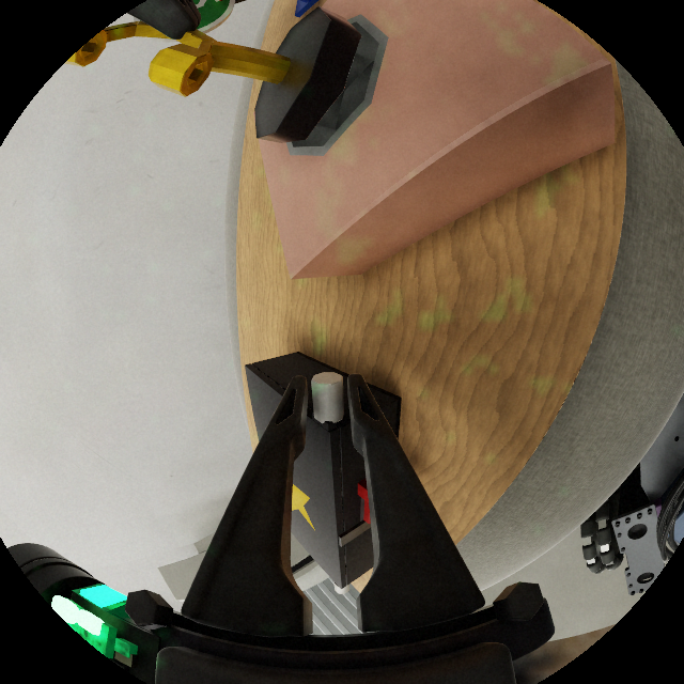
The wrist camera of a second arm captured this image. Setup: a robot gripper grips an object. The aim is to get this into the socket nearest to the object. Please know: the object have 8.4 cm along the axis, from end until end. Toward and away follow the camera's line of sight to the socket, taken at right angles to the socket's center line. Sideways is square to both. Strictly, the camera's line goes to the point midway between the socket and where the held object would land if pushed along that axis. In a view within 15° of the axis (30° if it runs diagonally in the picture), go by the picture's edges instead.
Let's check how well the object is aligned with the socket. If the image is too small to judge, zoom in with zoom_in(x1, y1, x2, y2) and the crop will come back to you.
zoom_in(150, 0, 430, 280)
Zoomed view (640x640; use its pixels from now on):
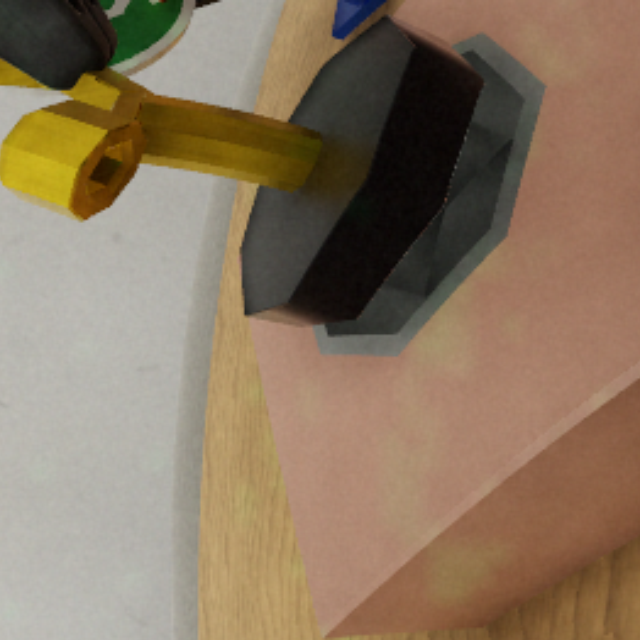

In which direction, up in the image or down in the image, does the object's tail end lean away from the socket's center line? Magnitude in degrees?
1 degree up

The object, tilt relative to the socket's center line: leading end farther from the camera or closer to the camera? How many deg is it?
5 degrees closer

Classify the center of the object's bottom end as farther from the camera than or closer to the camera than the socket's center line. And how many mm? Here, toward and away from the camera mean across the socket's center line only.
0.3 mm farther
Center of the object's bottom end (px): (371, 182)
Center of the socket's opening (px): (393, 190)
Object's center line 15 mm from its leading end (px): (270, 152)
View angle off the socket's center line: 63 degrees
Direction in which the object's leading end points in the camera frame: [0.81, -0.12, 0.58]
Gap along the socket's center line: 3.5 mm
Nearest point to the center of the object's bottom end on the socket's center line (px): (372, 183)
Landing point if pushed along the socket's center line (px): (392, 189)
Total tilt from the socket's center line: 5 degrees
